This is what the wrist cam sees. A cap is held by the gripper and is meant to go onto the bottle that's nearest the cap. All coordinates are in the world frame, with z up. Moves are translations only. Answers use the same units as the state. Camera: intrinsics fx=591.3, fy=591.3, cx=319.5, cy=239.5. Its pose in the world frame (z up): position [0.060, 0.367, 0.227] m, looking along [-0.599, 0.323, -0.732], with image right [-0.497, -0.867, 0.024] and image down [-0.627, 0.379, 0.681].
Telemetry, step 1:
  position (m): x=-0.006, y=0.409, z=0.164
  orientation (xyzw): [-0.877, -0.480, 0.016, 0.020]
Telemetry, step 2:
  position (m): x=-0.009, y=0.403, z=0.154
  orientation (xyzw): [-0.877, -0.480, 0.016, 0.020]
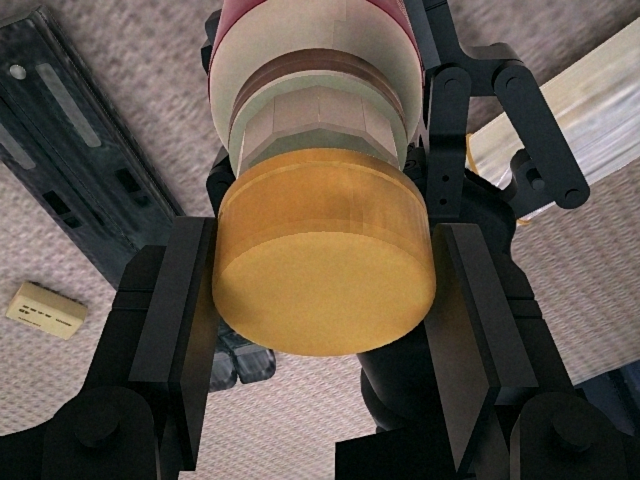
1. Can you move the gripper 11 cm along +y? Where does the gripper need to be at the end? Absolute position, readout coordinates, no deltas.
x=-0.009, y=0.513, z=0.154
